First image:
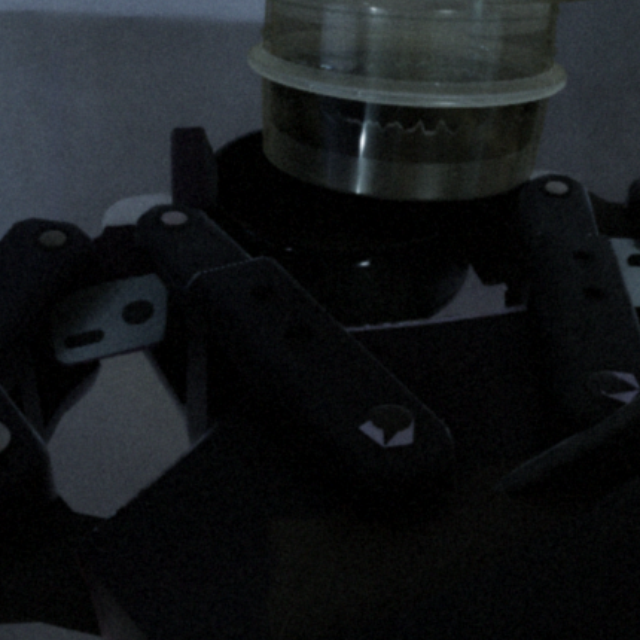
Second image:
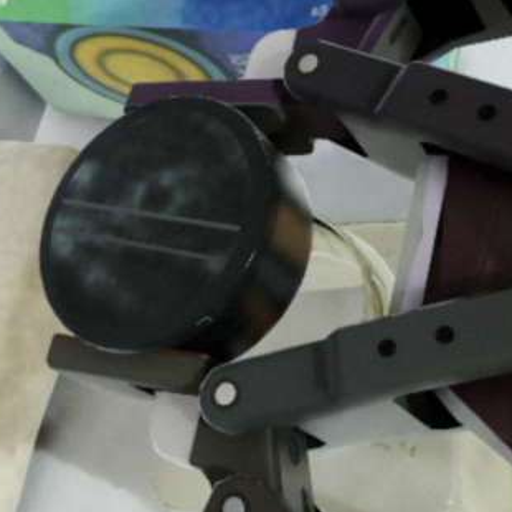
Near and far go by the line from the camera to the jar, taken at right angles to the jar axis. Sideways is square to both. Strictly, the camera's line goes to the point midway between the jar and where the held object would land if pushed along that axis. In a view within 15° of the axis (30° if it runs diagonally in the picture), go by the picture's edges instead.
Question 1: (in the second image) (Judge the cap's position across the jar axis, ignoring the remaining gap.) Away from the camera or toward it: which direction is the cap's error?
Away from the camera.
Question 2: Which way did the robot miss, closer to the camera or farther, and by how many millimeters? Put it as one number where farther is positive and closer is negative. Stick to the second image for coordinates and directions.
+14 mm
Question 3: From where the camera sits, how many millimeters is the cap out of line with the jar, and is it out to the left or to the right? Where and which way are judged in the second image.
2 mm, to the left
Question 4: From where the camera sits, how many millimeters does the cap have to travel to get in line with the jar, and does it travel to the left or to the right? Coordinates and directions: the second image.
2 mm, to the right
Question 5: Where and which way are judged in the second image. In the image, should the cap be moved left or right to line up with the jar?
Right
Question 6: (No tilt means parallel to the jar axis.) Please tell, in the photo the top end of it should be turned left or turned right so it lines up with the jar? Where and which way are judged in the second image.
right
